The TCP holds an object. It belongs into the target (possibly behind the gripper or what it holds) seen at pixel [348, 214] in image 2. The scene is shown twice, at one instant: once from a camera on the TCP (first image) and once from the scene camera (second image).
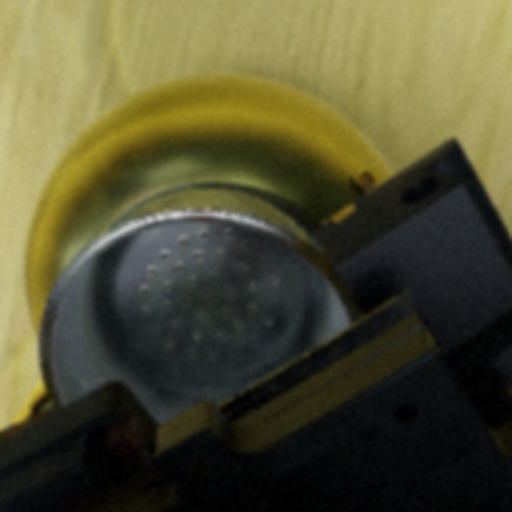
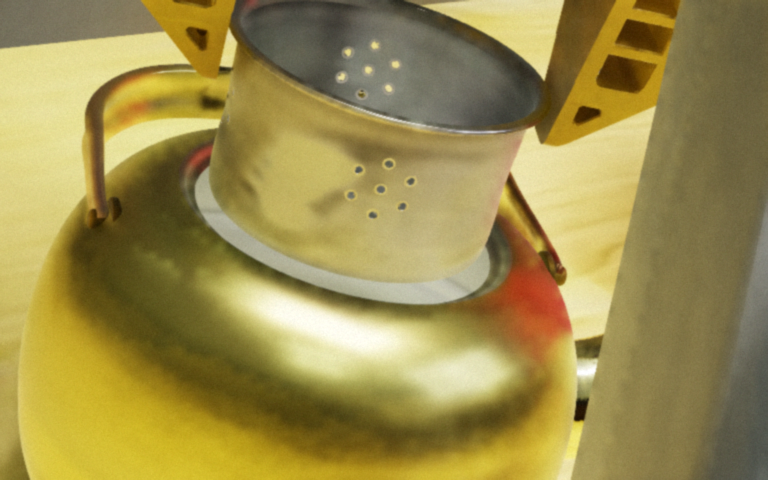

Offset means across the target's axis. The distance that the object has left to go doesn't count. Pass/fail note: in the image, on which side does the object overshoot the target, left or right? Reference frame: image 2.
Left
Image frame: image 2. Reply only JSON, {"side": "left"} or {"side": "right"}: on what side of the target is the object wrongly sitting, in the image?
{"side": "left"}
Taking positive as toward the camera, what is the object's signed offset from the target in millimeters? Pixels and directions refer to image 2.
+7.7 mm
